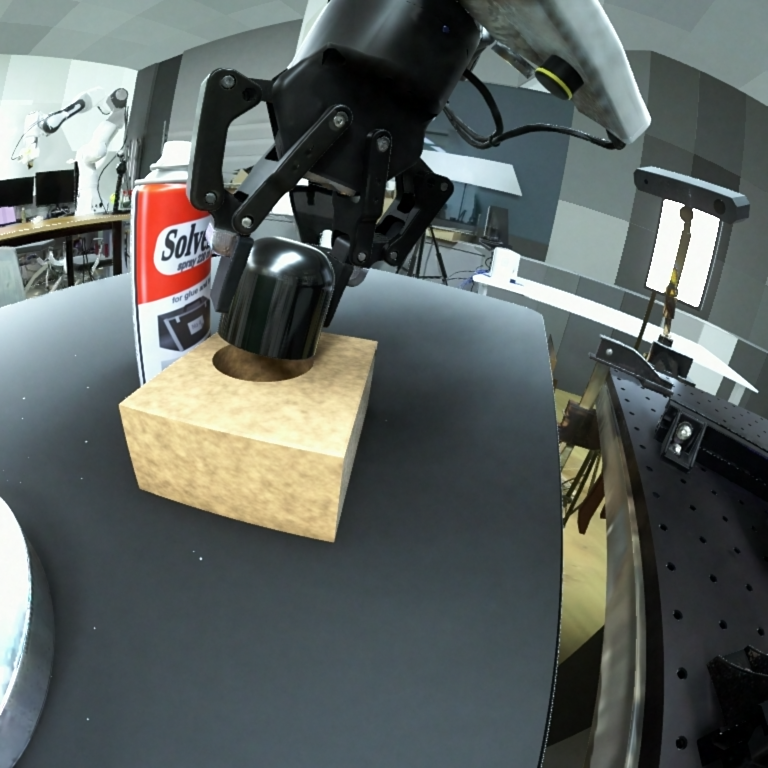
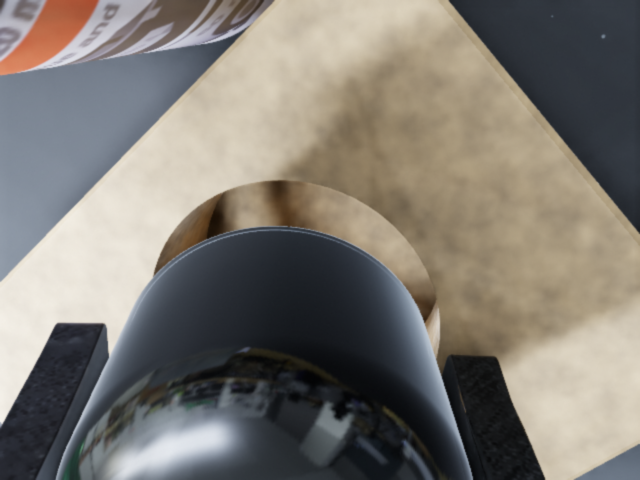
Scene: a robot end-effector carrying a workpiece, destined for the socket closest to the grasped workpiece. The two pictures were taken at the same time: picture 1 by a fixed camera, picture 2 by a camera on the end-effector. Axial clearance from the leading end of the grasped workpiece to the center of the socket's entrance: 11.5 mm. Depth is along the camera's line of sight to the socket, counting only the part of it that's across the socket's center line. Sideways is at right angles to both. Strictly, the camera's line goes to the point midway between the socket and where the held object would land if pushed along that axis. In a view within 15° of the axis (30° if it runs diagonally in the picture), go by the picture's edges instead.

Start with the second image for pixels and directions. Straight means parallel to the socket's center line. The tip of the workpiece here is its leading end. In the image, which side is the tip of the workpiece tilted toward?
Left
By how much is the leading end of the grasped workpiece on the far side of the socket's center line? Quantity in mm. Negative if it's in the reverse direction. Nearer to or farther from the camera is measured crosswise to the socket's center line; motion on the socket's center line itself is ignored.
2.7
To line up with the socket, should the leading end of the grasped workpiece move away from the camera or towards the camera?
Towards
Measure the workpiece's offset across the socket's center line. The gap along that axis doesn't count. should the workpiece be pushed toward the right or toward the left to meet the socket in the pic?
toward the left
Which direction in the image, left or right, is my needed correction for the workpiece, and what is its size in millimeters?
Left, 1.6 mm
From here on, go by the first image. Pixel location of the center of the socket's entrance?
(263, 358)
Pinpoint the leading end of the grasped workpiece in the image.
(266, 340)
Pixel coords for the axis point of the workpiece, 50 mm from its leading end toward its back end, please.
(292, 245)
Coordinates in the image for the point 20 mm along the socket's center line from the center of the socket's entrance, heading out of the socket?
(264, 322)
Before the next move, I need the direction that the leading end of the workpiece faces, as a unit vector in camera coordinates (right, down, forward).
[-0.32, 0.90, 0.30]
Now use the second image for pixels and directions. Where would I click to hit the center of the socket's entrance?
(289, 324)
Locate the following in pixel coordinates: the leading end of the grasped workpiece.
(276, 370)
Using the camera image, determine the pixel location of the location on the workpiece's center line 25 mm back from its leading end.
(270, 468)
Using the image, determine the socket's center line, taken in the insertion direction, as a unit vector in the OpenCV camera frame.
[0.18, -0.33, 0.93]
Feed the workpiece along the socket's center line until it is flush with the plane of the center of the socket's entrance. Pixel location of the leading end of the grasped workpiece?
(291, 339)
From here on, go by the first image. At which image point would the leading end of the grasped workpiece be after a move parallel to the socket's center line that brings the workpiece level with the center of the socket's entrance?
(266, 360)
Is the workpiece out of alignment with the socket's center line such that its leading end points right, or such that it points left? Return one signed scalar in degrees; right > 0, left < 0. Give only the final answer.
-11
